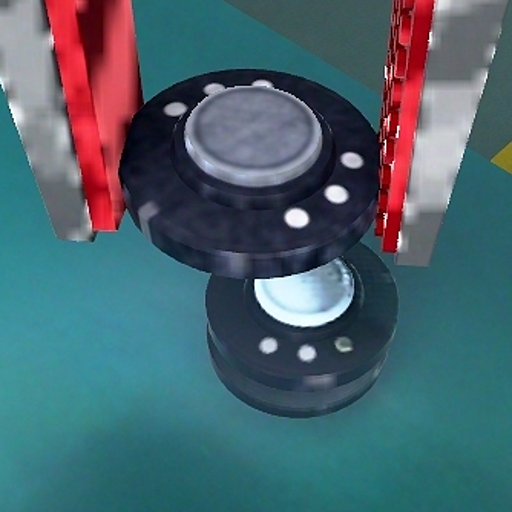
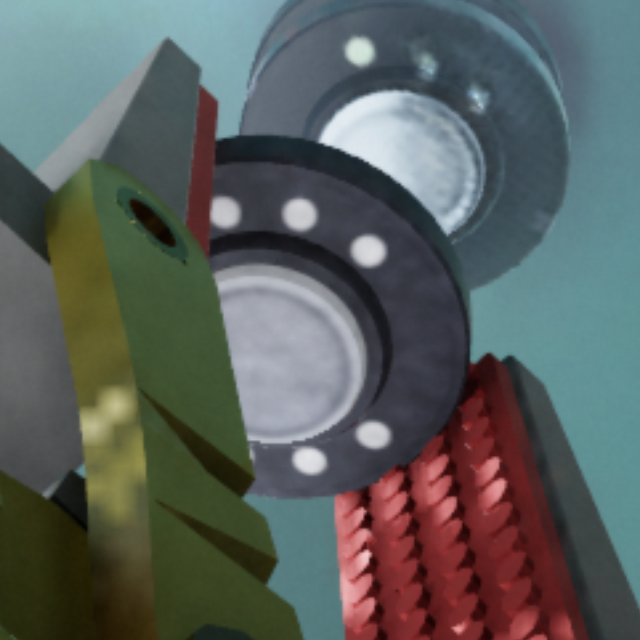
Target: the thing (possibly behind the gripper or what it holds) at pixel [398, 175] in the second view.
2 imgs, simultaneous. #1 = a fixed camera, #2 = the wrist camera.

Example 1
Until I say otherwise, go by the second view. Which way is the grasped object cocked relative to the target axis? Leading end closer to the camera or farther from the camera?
closer
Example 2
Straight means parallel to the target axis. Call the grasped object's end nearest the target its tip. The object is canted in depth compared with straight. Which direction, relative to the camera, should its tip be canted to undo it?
Away from the camera
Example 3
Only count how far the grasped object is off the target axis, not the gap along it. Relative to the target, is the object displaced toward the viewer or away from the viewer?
Away from the viewer
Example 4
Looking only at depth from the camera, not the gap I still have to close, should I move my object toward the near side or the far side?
Toward the near side.
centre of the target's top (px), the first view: x=305, y=279
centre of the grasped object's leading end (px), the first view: x=255, y=179
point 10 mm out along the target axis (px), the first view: x=306, y=243
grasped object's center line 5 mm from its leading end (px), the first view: x=254, y=153
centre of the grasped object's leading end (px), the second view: x=277, y=305
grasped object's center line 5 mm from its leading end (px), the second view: x=270, y=333
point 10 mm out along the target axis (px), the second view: x=394, y=217
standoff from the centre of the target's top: 30.1 mm
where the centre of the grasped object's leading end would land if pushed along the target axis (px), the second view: x=306, y=166
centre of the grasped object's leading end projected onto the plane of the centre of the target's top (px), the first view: x=259, y=305
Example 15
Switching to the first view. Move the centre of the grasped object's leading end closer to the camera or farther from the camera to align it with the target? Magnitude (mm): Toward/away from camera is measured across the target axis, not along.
6.0 mm farther
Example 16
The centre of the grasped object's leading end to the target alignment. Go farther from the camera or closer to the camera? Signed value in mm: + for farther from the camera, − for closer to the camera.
+6.0
